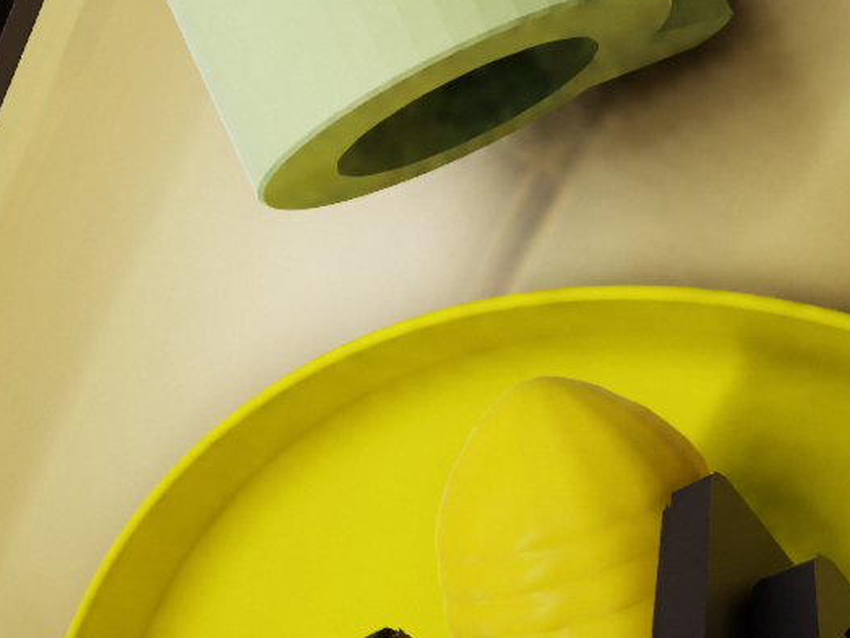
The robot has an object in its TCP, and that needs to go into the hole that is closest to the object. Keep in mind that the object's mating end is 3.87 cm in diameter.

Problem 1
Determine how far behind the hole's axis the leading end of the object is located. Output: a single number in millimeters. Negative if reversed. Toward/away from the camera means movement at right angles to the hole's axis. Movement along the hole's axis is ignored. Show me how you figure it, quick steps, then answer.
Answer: Leading end at (527, 380), hole at (468, 110)
Gap along the axis ≈ 36.4 mm
Pushed straight in, it lands at (406, 126)
Its miss has a component of 13.0 px toward the viewer
Scale that way ≈ 1.64 px/mm
Offset = 13.0 / 1.64 = 7.9 mm
Answer: -7.9
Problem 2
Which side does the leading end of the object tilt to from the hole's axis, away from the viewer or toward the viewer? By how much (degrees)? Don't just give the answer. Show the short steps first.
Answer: If it were straight, the object would be seen about 91° from end-on
It's seen about 92° from end-on
Its tail end leans 92 - 91 = 1° away from the viewer, so its leading end points toward the viewer
Answer: Toward, 1°
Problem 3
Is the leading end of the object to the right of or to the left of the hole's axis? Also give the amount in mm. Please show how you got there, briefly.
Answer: Leading end at (527, 380), hole at (468, 110)
Gap along the axis ≈ 36.4 mm
Pushed straight in, it lands at (406, 126)
Its miss has a component of 62.3 px to the left
Scale that way ≈ 7.5 px/mm
Offset = 62.3 / 7.5 = 8.3 mm
Answer: Left, 8.3 mm
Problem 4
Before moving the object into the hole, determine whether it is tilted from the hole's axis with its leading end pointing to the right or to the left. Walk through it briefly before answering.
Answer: Leading end at (527, 380)
30 mm back along its center line: (605, 609)
If it were straight, that would be at (633, 600)
The difference has a component of 29.5 px to the left
At about 8.03 px/mm, that's 29.5 / 8.03 = 3.7 mm
Its tail end leans asin(3.7 / 30) = 7° that way, so its leading end points to the right
Answer: Right
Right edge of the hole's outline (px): (598, 47)
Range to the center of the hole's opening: 16.5 cm
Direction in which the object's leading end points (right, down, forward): [-0.32, -0.95, 0.08]
